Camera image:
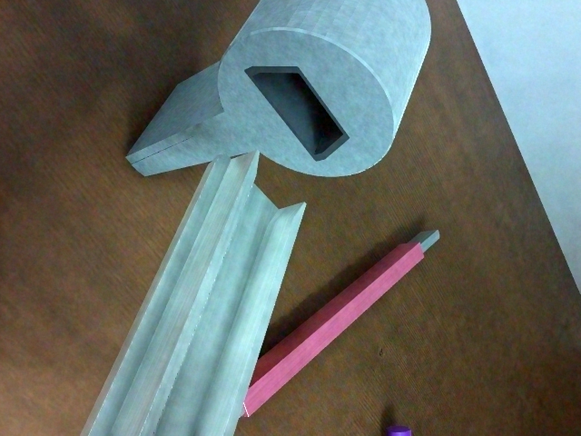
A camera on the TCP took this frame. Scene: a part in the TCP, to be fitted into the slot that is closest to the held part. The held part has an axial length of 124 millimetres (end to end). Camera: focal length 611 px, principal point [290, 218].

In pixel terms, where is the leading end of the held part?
[266, 183]
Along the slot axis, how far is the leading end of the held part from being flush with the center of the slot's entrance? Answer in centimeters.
2.9 cm
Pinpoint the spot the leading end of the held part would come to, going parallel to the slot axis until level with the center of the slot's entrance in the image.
[302, 112]
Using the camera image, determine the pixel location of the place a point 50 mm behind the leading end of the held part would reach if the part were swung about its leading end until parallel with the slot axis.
[181, 346]
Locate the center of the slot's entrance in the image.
[302, 111]
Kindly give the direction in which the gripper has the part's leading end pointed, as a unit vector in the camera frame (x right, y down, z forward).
[0.25, -0.75, 0.61]
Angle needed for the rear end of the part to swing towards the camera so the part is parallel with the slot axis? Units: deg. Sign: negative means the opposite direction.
-4
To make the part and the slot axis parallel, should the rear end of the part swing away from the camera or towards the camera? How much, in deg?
away, 4°
